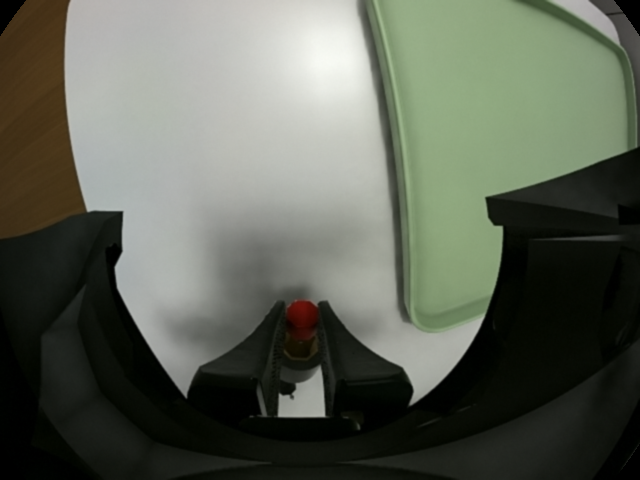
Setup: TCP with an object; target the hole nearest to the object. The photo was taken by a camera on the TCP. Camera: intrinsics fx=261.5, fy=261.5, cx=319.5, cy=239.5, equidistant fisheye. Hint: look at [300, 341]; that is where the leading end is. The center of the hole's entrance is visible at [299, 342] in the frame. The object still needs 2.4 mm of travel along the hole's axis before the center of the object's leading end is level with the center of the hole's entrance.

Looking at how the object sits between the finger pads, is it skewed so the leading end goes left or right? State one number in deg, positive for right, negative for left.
-3

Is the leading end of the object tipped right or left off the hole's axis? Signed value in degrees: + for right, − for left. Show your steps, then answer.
Leading end at [300, 341]
30 mm back along its center line: [302, 317]
If it were straight, that would be at [308, 318]
The difference has a component of 5.8 px left
At about 1.94 px/mm, that's 5.8 / 1.94 = 3.0 mm
Its back end leans asin(3.0 / 30) = 6° that way, so its leading end points right
Answer: 6
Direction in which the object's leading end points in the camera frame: [-0.10, 0.74, 0.67]
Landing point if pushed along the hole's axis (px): [299, 343]
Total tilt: 6 degrees
